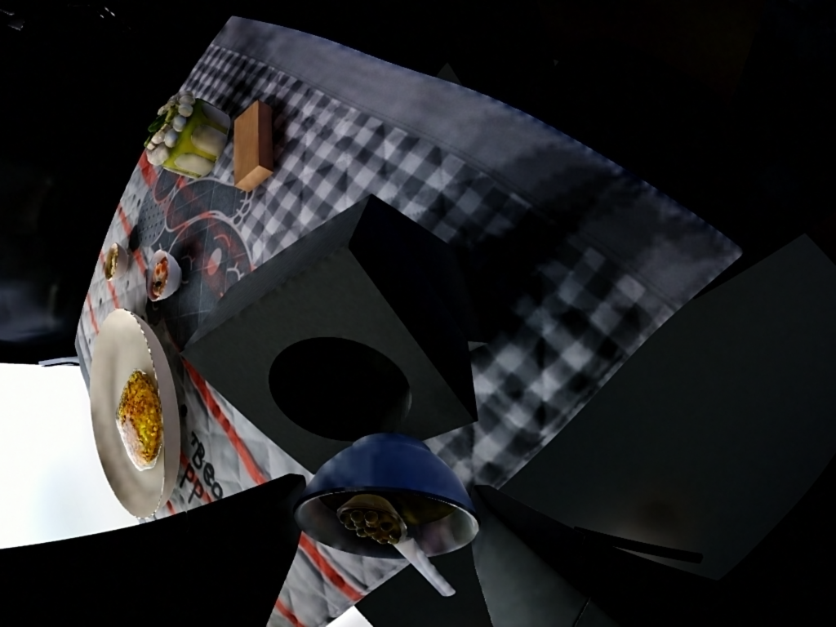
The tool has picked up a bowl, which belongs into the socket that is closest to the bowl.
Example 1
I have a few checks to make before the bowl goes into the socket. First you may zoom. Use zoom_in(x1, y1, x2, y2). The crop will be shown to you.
zoom_in(120, 137, 610, 627)
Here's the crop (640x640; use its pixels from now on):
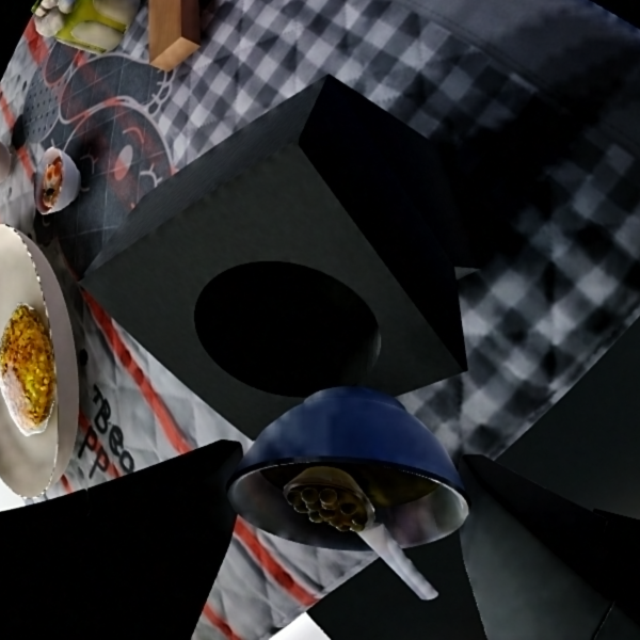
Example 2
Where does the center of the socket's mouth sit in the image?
(285, 337)
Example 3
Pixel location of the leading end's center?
(354, 417)
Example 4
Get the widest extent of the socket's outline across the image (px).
190
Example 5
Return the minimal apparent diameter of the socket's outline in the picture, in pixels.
131
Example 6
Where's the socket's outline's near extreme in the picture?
(292, 263)
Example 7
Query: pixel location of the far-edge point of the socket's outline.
(280, 395)
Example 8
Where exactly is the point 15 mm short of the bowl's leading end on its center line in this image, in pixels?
(349, 488)
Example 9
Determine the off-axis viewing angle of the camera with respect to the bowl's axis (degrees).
58
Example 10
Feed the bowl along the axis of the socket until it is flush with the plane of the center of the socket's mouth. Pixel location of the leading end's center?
(360, 345)
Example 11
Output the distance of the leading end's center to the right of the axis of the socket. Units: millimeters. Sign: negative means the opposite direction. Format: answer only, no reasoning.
16.2
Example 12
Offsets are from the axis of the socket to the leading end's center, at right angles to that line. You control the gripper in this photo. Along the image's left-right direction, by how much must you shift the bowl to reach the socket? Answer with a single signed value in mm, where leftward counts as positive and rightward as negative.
+16.2 mm
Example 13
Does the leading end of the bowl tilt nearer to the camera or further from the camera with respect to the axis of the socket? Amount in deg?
3° nearer
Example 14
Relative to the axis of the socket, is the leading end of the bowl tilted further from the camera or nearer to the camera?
nearer
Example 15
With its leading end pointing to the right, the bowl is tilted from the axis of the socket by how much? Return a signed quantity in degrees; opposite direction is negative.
-1
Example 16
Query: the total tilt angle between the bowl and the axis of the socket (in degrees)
3
